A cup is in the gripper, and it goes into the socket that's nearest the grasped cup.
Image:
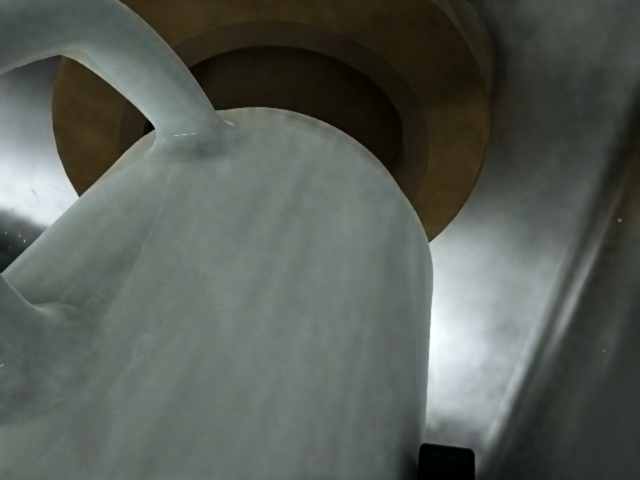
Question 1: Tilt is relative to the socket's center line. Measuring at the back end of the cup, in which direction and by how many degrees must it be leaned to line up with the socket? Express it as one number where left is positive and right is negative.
-15°

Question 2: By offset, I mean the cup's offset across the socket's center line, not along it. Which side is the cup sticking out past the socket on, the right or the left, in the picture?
right

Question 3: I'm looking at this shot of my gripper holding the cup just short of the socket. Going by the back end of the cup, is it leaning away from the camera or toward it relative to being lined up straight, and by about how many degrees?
Toward the camera, 6°

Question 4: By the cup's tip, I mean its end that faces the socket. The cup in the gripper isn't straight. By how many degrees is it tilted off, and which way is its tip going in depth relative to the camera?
6°, tip away from the camera

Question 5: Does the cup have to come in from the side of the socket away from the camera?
No

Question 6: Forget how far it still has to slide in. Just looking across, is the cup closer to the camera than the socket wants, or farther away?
closer
